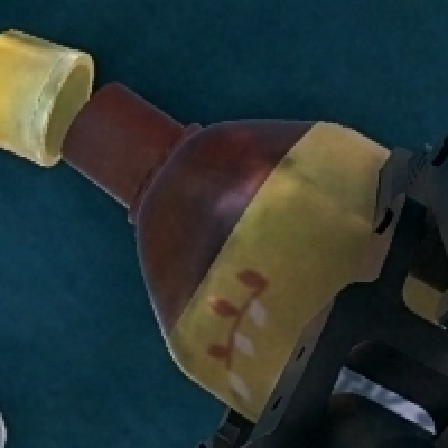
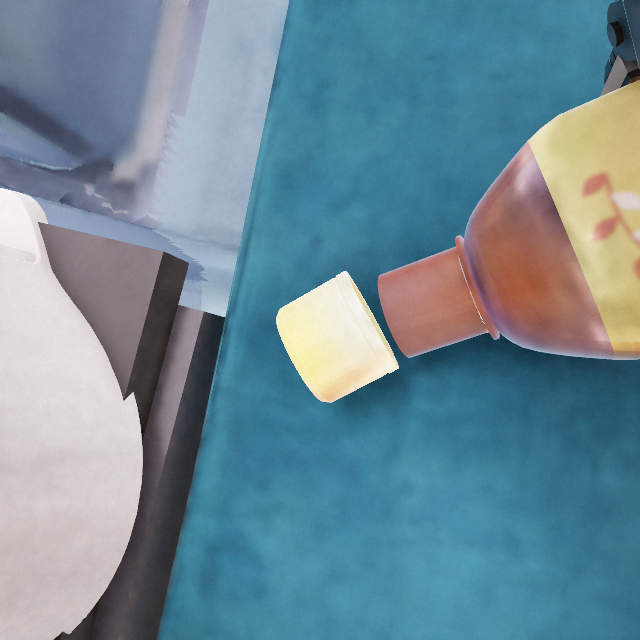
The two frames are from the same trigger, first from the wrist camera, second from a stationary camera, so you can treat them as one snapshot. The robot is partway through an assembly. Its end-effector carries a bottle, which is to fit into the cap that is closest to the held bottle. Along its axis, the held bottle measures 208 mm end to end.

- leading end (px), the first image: [91, 121]
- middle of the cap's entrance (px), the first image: [68, 110]
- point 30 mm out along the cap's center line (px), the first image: [177, 150]
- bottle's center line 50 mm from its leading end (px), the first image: [252, 230]
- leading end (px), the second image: [395, 316]
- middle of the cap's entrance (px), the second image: [372, 319]
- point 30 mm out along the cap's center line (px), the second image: [467, 266]
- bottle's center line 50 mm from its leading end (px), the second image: [573, 250]
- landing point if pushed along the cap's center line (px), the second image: [376, 326]
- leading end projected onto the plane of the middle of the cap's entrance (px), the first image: [71, 114]
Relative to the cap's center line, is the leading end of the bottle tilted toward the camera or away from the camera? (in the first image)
away
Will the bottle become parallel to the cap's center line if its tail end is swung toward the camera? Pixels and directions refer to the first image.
no
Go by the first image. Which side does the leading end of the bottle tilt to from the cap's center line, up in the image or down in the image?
up
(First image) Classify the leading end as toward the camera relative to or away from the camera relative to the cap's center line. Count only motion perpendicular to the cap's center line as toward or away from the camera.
away
